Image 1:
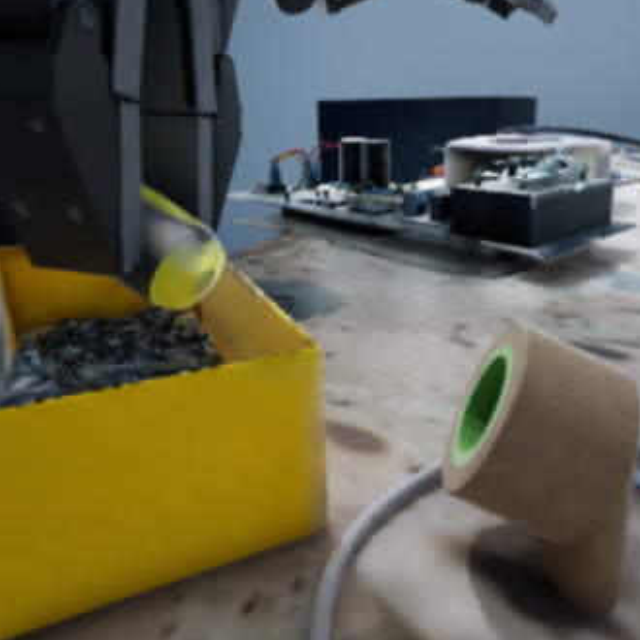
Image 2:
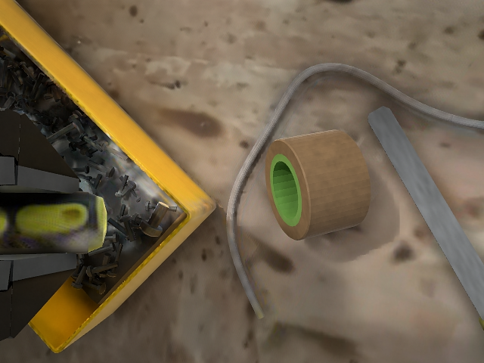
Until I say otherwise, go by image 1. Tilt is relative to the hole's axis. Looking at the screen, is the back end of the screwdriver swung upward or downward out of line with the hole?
upward
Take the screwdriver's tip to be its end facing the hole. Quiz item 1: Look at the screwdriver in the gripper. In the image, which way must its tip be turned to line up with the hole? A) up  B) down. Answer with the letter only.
A
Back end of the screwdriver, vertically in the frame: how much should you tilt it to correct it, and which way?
9°, down
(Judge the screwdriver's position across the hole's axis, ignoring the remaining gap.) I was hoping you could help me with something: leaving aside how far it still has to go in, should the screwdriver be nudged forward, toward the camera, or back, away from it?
forward
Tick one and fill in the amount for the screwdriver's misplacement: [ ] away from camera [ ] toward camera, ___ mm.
Away from camera, 3.3 mm
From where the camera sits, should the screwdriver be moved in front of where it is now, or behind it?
in front
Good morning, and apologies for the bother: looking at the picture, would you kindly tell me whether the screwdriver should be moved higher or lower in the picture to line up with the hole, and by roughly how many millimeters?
Higher, by 1.9 mm
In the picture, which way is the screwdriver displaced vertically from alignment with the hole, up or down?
Down
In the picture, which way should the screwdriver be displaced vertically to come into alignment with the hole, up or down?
Up
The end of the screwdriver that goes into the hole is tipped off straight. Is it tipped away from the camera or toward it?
toward
